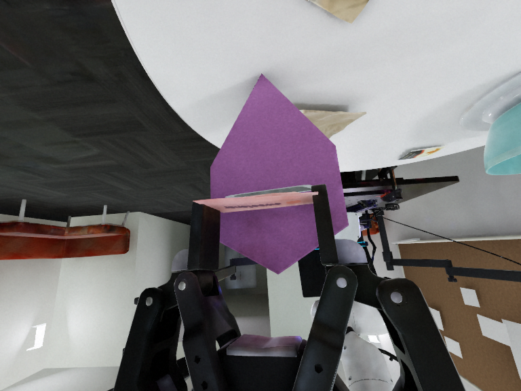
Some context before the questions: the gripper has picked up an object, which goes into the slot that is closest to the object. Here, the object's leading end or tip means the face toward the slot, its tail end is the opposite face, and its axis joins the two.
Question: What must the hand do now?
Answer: Move the object 3.9 mm left and 17.9 mm up in the image. Then slide it straight in.
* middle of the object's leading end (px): [267, 208]
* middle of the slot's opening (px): [271, 192]
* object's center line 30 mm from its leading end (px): [253, 198]
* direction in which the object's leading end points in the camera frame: [0.27, 0.23, 0.94]
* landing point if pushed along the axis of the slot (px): [276, 214]
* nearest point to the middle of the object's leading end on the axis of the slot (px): [261, 181]
